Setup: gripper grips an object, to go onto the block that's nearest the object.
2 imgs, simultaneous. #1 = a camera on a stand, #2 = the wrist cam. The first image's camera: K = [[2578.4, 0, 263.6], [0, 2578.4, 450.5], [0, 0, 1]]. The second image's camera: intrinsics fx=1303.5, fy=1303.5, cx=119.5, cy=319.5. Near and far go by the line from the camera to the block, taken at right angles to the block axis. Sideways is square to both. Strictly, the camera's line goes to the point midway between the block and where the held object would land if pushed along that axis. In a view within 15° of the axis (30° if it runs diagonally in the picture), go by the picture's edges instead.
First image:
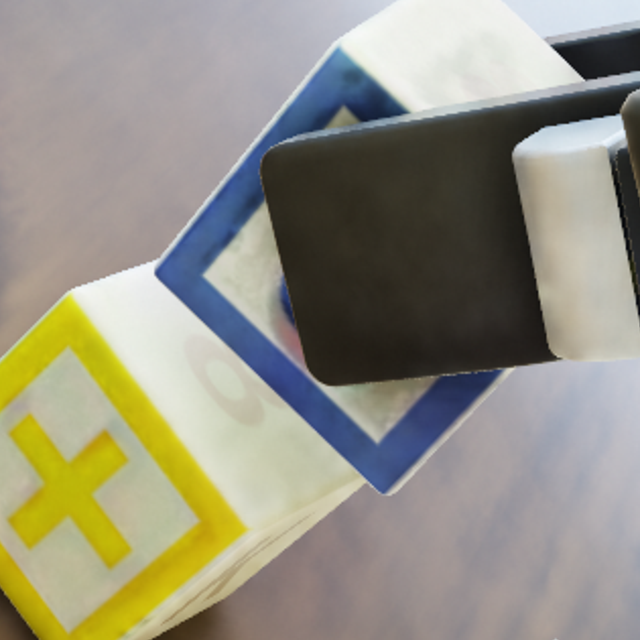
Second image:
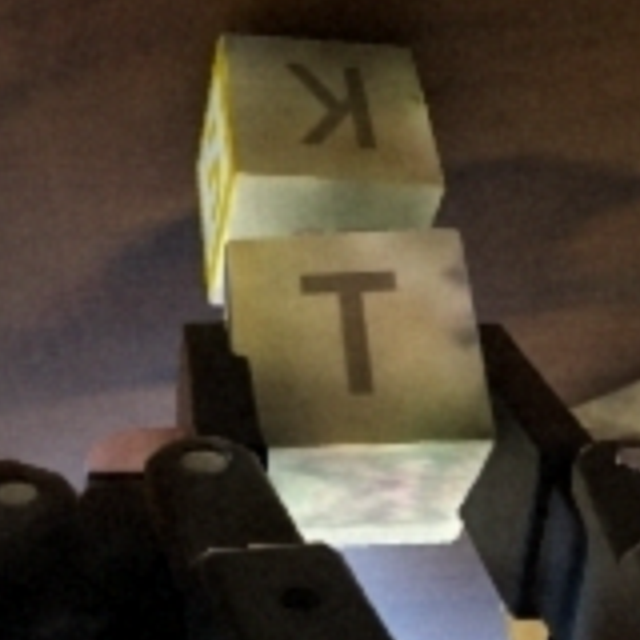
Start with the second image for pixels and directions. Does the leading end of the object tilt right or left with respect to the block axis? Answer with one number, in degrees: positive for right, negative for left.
1

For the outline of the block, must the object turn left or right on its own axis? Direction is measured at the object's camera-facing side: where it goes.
Right

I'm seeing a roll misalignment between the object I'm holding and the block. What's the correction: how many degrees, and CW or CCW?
8° CW

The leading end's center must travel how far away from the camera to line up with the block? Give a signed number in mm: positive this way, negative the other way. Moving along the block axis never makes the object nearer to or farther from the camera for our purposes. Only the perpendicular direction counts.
2.4

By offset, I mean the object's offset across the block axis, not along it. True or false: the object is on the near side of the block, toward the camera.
True

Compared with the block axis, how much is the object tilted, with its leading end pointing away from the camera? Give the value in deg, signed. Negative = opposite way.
-5

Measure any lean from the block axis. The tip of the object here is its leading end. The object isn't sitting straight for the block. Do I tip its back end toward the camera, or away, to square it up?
Toward

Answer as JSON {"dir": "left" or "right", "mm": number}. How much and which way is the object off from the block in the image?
{"dir": "right", "mm": 0.6}

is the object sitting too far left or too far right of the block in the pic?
too far right

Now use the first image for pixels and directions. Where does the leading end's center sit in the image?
(328, 332)

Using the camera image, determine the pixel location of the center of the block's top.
(244, 372)

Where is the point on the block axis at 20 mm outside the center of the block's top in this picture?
(377, 252)

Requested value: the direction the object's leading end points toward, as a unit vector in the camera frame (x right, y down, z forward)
[-0.56, 0.61, 0.56]

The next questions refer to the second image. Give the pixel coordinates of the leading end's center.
(332, 295)

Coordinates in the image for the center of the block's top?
(321, 250)

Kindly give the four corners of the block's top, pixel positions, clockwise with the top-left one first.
(234, 173), (450, 183), (397, 318), (206, 310)

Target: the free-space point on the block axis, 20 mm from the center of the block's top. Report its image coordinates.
(337, 363)

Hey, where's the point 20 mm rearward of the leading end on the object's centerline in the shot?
(347, 425)

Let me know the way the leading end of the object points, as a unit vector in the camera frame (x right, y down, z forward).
[-0.01, -0.84, 0.54]

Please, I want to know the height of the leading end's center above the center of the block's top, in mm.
10.4 mm

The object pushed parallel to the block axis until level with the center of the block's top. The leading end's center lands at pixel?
(324, 238)

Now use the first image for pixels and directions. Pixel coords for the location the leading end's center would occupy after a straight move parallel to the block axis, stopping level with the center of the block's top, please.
(260, 393)
